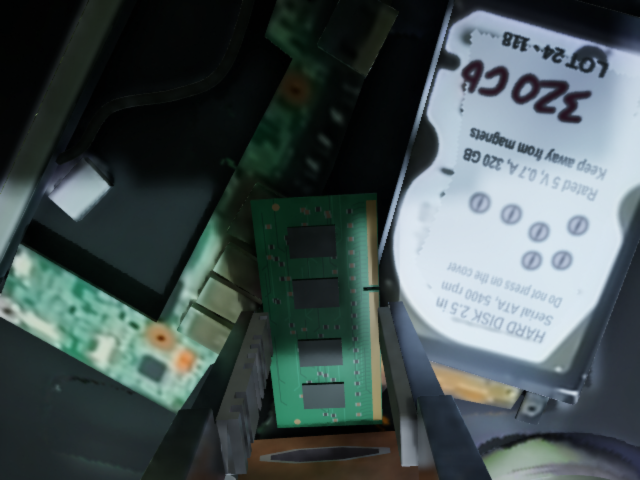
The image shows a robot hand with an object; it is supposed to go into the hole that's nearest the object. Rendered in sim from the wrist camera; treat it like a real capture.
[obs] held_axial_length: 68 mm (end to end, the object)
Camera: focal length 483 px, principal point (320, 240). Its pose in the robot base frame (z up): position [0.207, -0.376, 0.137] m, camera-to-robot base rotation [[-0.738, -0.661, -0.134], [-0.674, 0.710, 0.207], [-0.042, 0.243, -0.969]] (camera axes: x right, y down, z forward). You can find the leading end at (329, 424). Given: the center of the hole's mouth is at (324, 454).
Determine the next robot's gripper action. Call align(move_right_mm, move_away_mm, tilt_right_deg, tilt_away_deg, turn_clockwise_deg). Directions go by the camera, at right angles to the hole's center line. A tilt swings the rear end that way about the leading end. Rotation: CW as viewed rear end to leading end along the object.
align(-2.9, -4.7, -4, -12, 0)

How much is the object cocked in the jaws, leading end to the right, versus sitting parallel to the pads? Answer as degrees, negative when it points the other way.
-1

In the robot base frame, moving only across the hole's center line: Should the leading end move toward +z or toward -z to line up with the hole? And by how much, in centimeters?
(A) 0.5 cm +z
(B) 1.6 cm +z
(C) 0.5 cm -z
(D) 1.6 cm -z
A

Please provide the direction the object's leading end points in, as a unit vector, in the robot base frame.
[-0.71, 0.69, -0.12]

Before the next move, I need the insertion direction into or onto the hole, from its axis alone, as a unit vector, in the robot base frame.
[-0.71, 0.63, -0.32]

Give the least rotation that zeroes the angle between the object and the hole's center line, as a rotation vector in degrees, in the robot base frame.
[-9, -9, 2]
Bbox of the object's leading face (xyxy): [277, 421, 382, 427]
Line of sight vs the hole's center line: 34°
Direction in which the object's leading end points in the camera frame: [0.06, 0.93, 0.35]
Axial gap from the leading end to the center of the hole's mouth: 0.6 cm
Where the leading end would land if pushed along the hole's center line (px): (331, 438)
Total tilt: 12°
